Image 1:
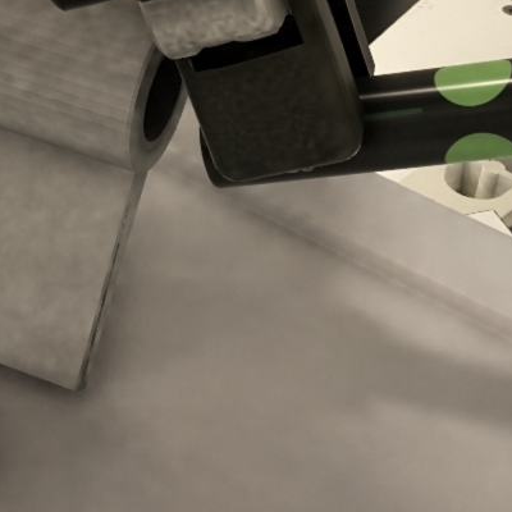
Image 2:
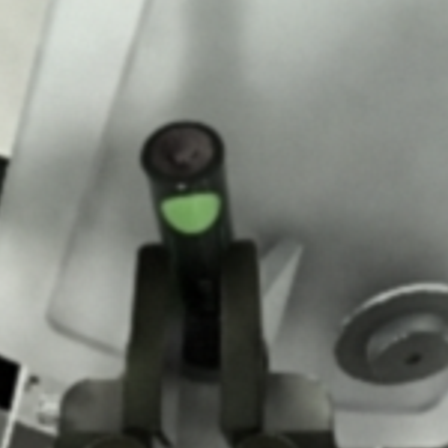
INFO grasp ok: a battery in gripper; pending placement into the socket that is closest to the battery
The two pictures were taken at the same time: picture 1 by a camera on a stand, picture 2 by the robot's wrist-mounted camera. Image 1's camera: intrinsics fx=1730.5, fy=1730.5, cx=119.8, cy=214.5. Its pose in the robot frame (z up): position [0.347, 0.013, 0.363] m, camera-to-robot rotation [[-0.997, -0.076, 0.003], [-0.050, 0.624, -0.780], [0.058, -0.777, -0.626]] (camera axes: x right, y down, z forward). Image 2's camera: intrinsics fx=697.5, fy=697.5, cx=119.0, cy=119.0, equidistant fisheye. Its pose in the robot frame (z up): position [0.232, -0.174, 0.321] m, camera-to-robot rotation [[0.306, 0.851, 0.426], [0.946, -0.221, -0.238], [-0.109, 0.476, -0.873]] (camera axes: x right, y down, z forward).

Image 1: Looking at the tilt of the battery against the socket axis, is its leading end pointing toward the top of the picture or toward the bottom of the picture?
down
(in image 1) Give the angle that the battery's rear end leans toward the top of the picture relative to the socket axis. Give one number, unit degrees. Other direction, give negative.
23
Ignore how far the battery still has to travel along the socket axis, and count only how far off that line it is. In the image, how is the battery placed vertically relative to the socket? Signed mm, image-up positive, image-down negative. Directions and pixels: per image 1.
-5 mm
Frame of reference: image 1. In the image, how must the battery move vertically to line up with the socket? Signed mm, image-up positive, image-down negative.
+5 mm
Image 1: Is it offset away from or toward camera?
Away
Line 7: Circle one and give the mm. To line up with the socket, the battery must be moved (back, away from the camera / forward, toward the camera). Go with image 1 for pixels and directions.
Forward, toward the camera, 5 mm
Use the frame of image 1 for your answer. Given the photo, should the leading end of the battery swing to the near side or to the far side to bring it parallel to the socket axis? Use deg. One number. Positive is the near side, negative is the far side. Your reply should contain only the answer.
2
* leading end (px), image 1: (210, 143)
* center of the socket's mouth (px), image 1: (164, 93)
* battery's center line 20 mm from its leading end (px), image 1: (339, 128)
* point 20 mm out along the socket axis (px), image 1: (288, 132)
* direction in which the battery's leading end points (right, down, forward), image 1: [-0.94, 0.10, 0.32]
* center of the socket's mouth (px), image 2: (207, 340)
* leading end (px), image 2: (207, 292)
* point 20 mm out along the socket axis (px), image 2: (222, 272)
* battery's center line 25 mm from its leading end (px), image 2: (196, 231)
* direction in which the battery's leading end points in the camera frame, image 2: [0.19, 0.67, 0.72]
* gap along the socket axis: 8 mm
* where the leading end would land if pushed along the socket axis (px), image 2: (202, 316)
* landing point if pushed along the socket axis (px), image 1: (163, 128)
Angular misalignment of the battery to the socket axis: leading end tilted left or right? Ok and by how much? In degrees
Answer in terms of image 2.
right, 10°
